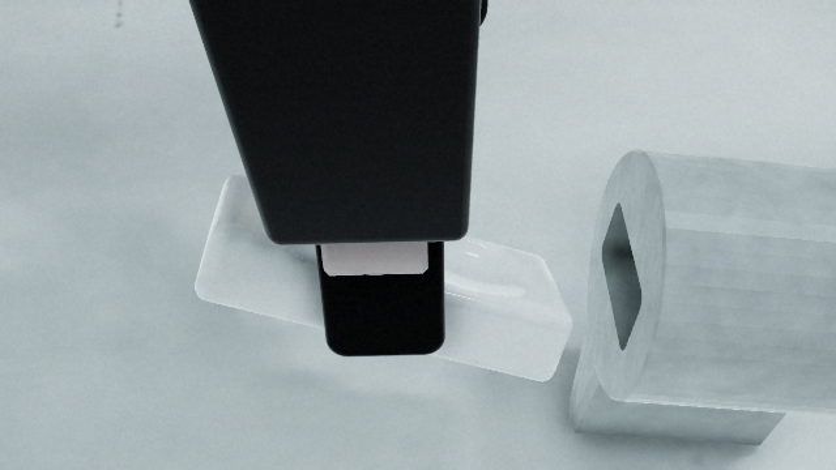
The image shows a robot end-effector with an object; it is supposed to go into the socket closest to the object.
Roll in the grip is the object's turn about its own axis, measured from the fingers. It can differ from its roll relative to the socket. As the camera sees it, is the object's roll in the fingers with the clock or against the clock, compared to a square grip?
against the clock
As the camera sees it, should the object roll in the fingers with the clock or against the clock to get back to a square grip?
with the clock
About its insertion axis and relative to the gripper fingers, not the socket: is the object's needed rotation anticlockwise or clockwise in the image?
clockwise
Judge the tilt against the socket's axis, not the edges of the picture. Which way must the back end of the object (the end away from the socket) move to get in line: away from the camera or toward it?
Away from the camera
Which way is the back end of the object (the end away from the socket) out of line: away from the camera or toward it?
Toward it
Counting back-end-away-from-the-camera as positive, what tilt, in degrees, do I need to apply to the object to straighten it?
9 degrees
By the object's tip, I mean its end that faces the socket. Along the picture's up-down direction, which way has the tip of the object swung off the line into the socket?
Downward
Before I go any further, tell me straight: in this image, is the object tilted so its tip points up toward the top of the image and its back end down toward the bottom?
No
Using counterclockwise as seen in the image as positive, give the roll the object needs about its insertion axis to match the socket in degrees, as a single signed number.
-19
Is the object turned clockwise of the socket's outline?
No.
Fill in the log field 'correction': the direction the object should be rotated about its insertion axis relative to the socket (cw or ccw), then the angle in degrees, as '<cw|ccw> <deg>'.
cw 19
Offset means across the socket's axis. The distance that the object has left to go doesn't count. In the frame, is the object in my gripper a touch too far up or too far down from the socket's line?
down
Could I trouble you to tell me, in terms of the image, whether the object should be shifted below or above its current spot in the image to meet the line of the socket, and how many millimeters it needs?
Above, 10.4 mm
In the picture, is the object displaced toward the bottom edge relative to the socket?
Yes
